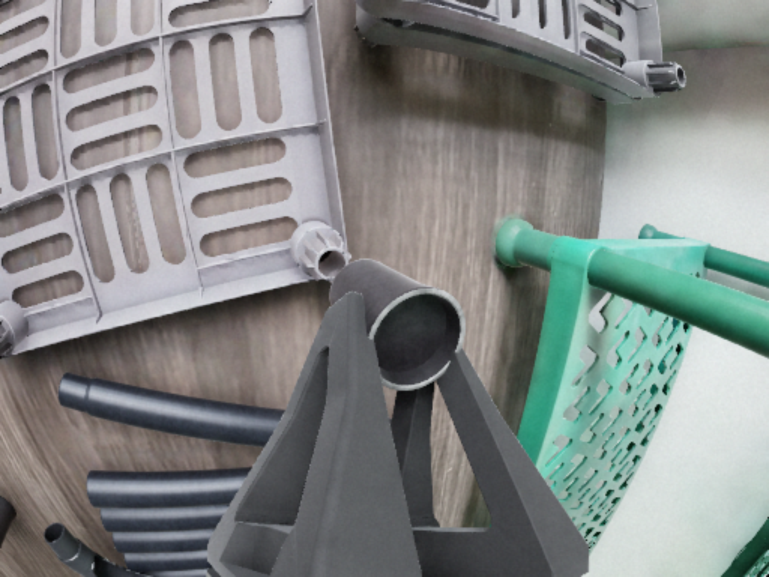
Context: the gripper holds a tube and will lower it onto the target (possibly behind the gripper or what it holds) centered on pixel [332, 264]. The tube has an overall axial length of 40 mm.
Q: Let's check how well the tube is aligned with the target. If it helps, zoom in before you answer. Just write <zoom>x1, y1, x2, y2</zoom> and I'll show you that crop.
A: <zoom>270, 230, 430, 390</zoom>
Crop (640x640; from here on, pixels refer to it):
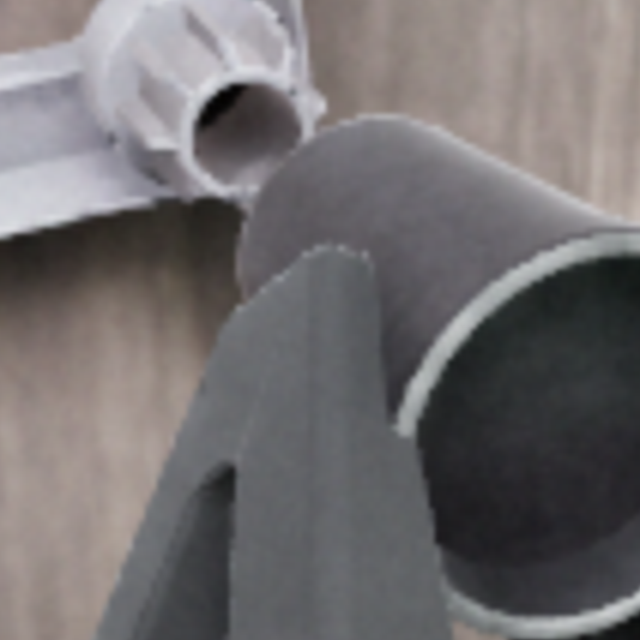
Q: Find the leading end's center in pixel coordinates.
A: (364, 243)
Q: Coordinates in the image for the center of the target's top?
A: (249, 136)
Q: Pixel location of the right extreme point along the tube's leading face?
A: (489, 226)
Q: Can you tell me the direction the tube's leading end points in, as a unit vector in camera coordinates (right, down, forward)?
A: [-0.41, -0.31, 0.86]
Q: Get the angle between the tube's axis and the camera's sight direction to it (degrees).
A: 28
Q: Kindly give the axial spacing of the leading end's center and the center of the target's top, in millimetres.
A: 31.7
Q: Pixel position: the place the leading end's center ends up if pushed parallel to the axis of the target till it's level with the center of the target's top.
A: (269, 152)
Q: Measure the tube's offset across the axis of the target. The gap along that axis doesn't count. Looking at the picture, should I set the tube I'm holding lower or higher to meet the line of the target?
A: higher
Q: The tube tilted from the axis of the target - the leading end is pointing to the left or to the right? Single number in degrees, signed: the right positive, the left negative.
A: -3
